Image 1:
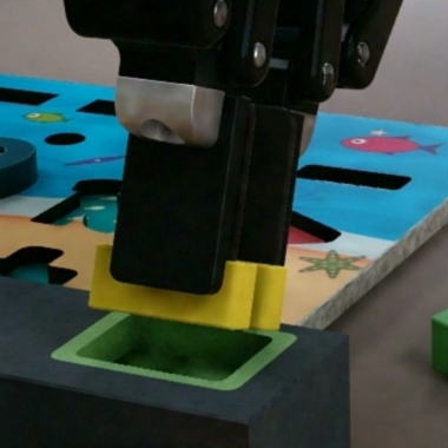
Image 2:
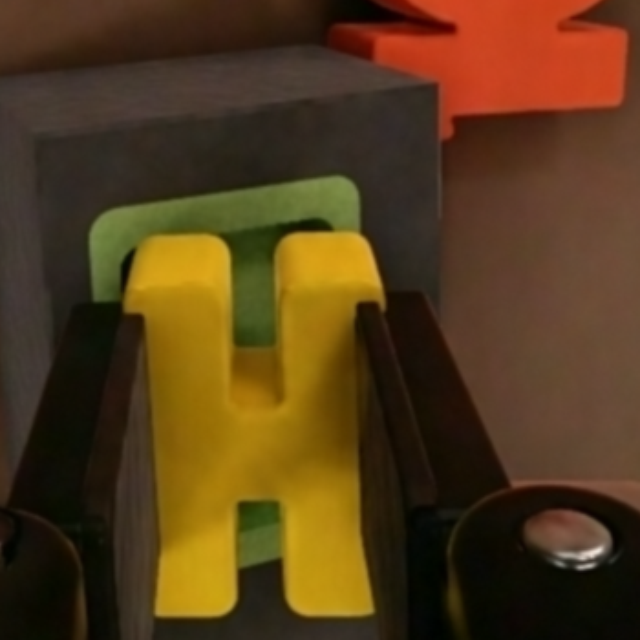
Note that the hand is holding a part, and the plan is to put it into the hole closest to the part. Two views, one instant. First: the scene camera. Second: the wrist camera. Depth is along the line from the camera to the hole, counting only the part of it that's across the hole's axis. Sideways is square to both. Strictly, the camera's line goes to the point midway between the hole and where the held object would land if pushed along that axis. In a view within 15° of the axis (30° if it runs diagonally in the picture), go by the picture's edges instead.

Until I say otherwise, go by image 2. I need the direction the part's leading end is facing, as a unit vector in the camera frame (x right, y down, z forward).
[0.03, -0.21, 0.98]
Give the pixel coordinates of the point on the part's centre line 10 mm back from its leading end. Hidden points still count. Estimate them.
x=257, y=440
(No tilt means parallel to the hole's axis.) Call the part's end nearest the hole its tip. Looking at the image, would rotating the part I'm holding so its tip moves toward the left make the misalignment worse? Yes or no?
No
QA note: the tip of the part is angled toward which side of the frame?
Right
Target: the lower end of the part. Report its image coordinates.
x=256, y=389
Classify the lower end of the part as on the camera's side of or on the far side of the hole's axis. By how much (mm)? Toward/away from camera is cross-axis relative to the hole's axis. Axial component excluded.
1.9 mm to the camera's side
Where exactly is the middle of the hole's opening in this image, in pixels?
x=236, y=385
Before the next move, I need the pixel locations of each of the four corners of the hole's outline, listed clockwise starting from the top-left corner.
x=118, y=249, x=334, y=214, x=341, y=507, x=138, y=558
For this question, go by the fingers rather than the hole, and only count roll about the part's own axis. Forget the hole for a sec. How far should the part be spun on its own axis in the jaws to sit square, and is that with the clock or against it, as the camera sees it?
2 degrees against the clock
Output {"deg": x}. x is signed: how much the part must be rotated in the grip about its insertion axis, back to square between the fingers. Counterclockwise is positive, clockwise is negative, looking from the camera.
{"deg": 2}
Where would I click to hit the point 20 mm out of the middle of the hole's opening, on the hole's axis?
x=323, y=477
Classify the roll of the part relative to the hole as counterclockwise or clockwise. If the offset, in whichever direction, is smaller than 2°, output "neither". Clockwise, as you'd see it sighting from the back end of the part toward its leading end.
neither
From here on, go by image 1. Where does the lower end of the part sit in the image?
x=184, y=319
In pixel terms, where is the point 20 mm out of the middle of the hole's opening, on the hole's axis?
x=170, y=250
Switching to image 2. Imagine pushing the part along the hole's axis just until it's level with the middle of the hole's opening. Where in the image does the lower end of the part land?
x=233, y=366
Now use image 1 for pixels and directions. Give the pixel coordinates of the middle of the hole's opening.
x=174, y=346
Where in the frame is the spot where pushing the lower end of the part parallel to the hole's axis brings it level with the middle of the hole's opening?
x=185, y=347
